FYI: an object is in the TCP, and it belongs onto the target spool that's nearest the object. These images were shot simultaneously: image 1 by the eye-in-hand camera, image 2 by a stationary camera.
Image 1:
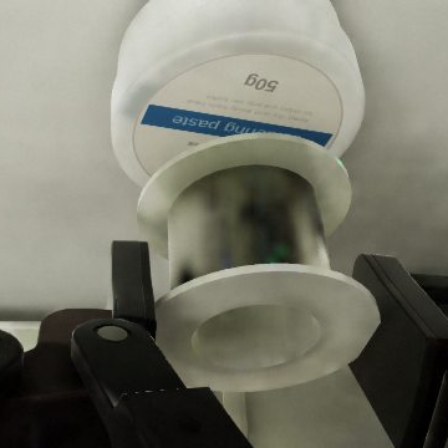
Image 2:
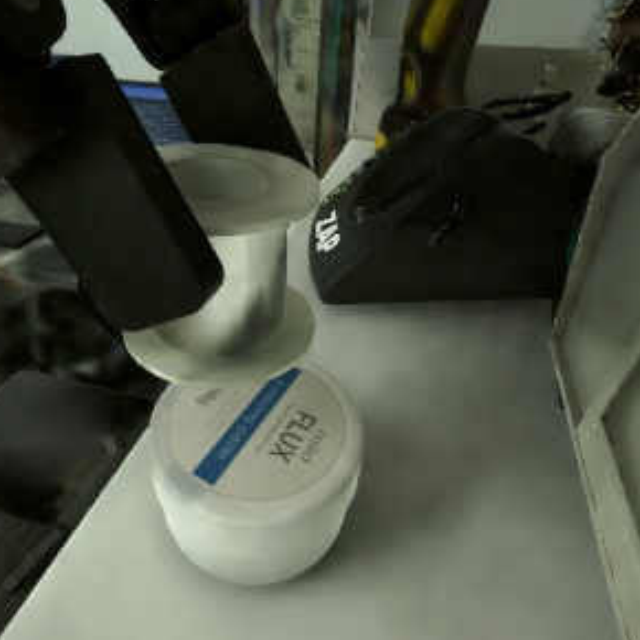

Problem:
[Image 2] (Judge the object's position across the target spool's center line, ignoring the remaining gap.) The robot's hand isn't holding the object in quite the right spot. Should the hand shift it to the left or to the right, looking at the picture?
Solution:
It should shift it to the right.
